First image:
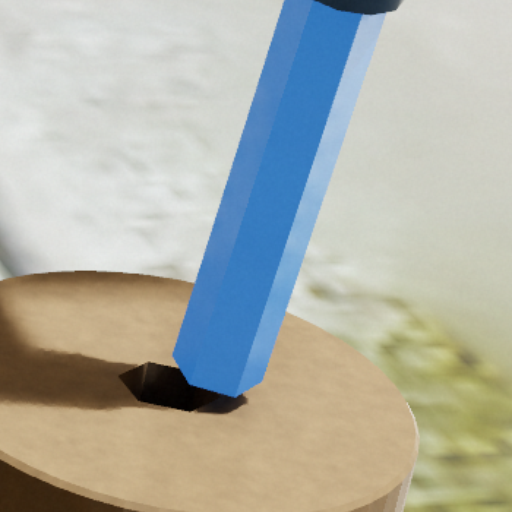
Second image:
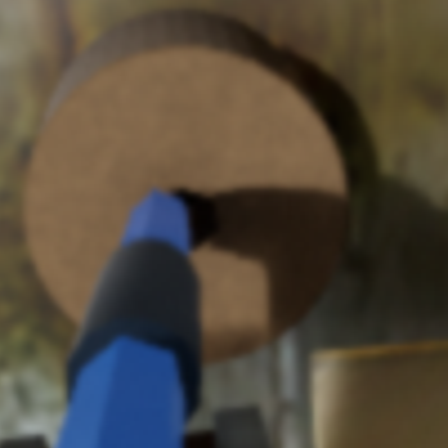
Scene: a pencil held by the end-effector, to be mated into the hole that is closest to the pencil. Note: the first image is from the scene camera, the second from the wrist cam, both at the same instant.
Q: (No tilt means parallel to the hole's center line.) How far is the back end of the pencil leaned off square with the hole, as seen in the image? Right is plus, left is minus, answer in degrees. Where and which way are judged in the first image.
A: 4°
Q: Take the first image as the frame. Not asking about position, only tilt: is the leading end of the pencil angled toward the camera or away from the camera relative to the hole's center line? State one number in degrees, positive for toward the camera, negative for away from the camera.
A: -7
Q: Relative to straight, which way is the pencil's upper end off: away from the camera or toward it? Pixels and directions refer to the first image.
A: Its upper end is off toward the camera.
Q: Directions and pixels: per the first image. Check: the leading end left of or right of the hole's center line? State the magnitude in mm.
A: 4.3 mm right
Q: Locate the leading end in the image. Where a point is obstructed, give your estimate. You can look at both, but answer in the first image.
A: (217, 368)
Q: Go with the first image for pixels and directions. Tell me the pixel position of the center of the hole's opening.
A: (169, 386)
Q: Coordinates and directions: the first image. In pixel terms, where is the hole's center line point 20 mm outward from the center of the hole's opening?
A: (208, 207)
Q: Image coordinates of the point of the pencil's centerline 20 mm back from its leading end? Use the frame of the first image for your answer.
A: (270, 203)
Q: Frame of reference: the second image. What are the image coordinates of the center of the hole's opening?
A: (187, 220)
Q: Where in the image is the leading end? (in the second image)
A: (160, 220)
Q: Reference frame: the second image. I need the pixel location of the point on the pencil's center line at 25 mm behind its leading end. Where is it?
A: (155, 253)
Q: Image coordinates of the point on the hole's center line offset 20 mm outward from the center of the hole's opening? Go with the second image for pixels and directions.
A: (191, 266)
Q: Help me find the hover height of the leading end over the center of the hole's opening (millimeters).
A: 2.8
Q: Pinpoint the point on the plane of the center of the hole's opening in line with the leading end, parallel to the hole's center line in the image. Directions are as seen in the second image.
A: (160, 214)
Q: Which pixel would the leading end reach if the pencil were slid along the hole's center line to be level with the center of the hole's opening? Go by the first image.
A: (211, 393)
